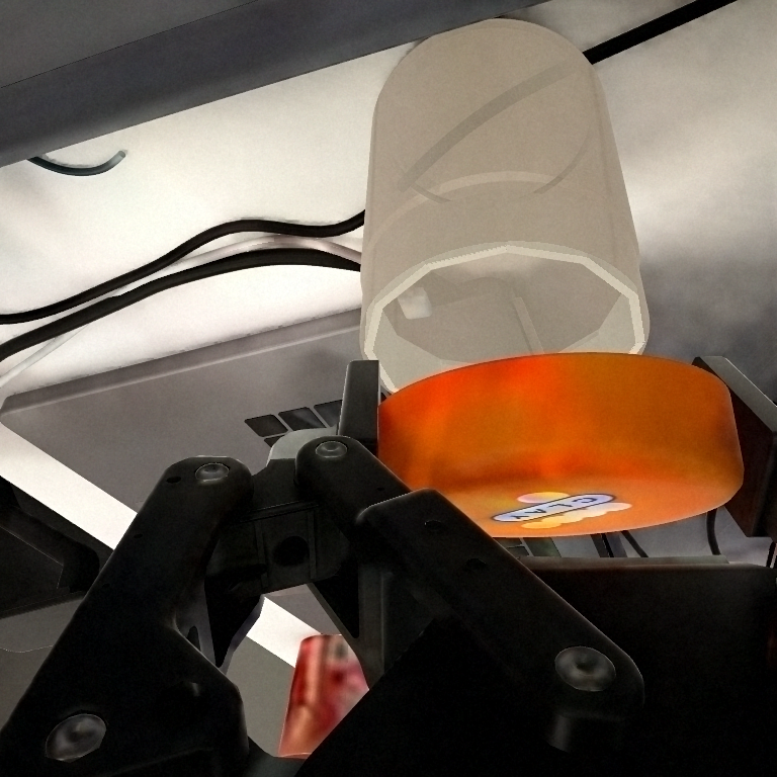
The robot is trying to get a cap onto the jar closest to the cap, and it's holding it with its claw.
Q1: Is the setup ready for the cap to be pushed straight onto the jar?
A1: Not yet. Swing the cap's rear end 15° towards the camera, pivoting on its leading end. Move the cap 8 mm left and 5 mm away from the camera. Then slide it straight on.
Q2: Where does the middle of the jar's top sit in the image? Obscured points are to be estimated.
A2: [501, 346]
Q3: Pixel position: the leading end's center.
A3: [542, 419]
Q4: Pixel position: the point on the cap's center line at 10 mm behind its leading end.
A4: [547, 465]
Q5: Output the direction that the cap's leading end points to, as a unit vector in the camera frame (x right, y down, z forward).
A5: [-0.01, -0.94, 0.35]
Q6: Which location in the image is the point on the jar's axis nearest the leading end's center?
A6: [507, 434]
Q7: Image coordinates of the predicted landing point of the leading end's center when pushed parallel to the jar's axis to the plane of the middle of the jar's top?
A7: [533, 330]
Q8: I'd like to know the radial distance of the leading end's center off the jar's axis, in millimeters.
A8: 9
